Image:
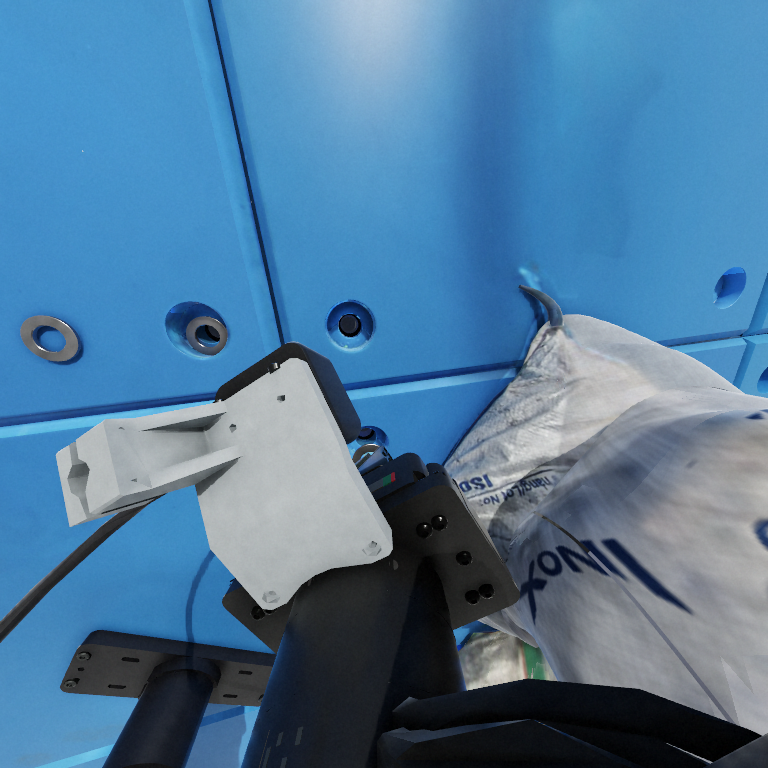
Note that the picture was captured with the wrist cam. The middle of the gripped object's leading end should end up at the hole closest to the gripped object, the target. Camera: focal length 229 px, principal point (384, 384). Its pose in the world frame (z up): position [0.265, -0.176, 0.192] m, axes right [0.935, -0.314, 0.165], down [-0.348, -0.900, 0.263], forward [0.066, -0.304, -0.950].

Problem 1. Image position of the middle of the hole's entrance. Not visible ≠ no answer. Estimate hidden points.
(367, 445)
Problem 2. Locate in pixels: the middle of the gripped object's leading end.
(370, 460)
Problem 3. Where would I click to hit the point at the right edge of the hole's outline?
(388, 440)
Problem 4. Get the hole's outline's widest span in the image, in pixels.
43 px
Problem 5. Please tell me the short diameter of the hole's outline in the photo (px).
38 px
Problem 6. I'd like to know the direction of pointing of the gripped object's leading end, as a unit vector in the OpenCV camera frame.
[-0.09, -0.11, 0.99]
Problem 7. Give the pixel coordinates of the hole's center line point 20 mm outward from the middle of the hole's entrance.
(370, 457)
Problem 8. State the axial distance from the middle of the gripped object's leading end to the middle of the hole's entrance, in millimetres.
27.3 mm
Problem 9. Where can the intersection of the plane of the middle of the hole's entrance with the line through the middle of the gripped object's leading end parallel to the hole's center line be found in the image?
(367, 443)
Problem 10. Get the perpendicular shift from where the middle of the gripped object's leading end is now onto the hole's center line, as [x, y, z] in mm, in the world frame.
[-0.1, -1.7, 0.0]
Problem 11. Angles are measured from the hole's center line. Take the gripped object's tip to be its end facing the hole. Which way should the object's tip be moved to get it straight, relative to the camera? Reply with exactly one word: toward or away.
toward
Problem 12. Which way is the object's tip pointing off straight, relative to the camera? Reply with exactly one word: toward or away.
away
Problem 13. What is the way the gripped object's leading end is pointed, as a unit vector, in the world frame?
[0.02, -0.18, -0.98]
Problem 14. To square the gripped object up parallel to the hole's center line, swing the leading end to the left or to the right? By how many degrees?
left, 3°
